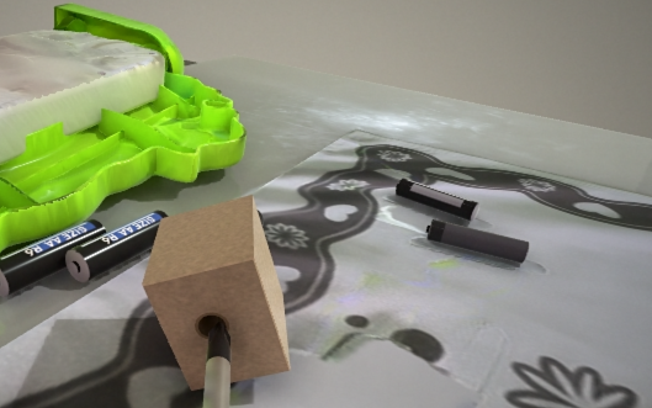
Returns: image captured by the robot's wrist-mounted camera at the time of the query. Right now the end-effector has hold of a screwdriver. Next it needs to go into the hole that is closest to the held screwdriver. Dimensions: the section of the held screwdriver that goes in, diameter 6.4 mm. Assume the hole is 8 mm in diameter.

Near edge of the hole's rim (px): (212, 315)
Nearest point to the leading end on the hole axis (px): (211, 328)

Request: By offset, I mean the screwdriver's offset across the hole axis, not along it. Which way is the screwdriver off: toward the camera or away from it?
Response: Toward the camera, 1.7 mm.
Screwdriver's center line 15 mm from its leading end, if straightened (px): (217, 360)
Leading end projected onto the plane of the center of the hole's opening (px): (220, 322)
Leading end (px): (220, 323)
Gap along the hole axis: 0.7 mm
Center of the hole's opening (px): (212, 326)
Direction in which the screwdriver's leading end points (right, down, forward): [0.01, -0.53, 0.85]
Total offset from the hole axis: 2.8 mm
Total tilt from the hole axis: 1 degree
